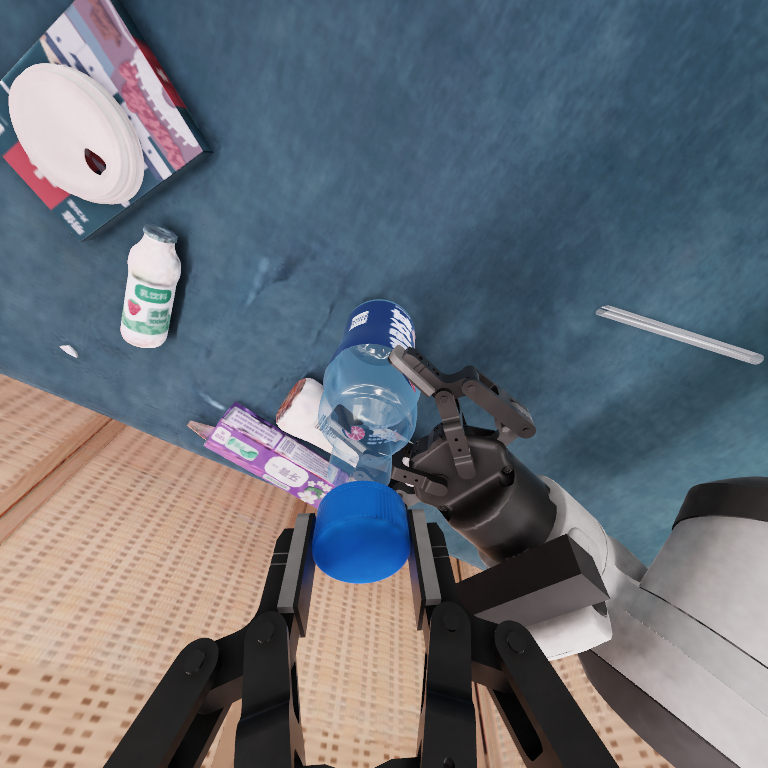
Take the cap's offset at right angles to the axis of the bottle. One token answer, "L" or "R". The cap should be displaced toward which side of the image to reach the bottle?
L
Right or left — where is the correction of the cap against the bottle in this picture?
Left
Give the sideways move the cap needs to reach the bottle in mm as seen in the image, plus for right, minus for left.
-3.9 mm
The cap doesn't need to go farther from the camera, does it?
Yes, it does.
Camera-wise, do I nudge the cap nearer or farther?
farther
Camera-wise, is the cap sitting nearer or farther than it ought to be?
nearer
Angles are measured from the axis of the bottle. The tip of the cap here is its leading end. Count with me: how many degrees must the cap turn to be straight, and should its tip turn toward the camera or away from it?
9.1 degrees, toward the camera.
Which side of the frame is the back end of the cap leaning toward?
Right
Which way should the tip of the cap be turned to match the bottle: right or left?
Right
